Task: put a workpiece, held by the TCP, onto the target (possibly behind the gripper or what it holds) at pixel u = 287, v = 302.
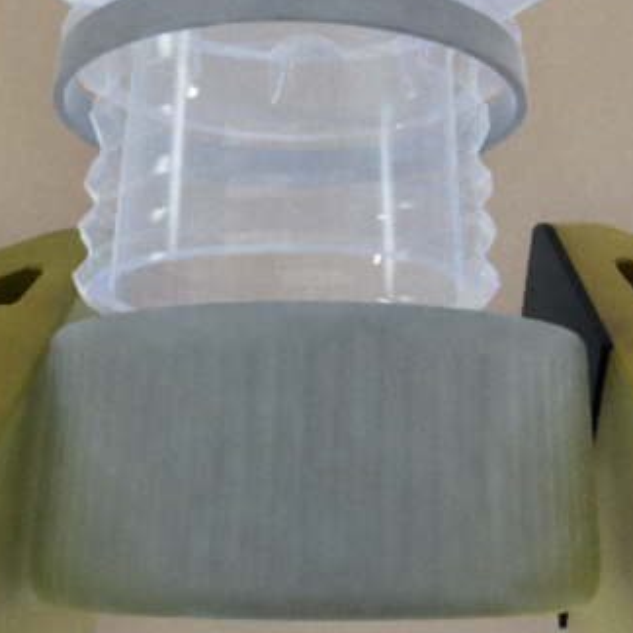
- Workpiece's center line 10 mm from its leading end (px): (316, 516)
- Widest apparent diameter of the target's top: 428 px
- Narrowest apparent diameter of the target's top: 94 px
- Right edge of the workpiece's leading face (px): (579, 350)
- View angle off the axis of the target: 78°
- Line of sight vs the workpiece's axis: 82°
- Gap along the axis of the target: 3 mm
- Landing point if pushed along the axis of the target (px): (320, 301)
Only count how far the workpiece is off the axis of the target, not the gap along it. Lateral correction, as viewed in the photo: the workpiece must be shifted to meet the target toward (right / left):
Left
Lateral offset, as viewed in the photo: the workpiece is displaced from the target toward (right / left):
Right
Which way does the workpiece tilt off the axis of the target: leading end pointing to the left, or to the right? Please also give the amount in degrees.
0°
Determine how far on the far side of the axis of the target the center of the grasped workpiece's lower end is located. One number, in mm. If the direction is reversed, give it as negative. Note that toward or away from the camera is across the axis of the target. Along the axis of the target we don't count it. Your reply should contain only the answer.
0
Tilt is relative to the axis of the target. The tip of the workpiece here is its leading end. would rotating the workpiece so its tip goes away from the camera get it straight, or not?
yes
